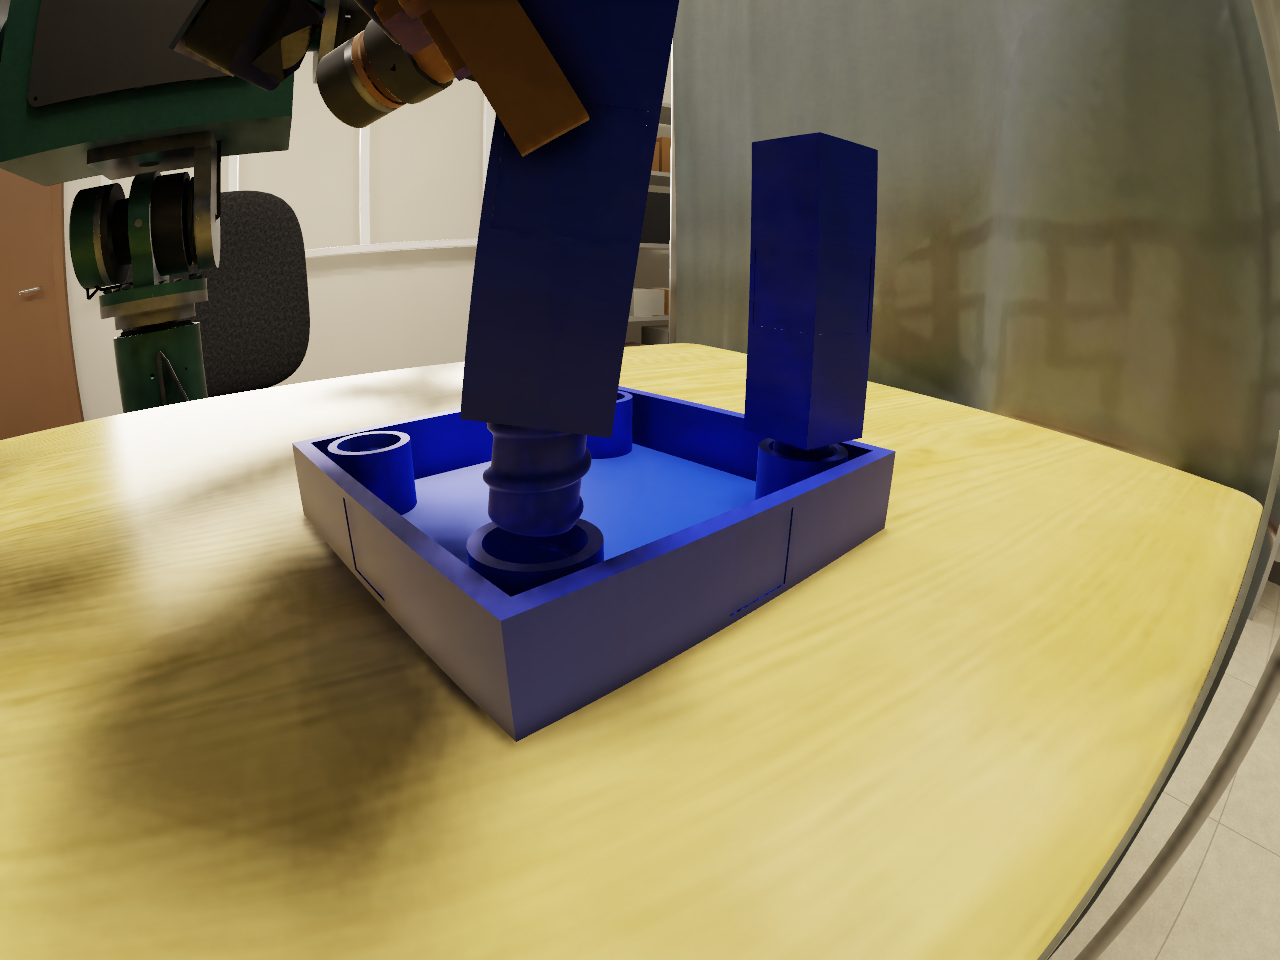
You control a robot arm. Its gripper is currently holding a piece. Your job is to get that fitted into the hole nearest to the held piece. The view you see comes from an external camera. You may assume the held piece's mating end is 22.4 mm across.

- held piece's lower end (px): [532, 518]
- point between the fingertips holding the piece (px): [559, 153]
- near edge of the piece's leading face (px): [533, 538]
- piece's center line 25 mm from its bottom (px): [543, 410]
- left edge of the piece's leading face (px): [487, 515]
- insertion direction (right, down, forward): [-0.01, 0.94, 0.33]
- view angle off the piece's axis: 66°
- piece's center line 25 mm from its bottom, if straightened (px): [527, 409]
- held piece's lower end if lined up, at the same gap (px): [533, 517]
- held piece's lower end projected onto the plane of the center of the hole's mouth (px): [533, 540]
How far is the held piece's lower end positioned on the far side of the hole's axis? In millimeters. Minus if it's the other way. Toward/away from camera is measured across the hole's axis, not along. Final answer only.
-0.4
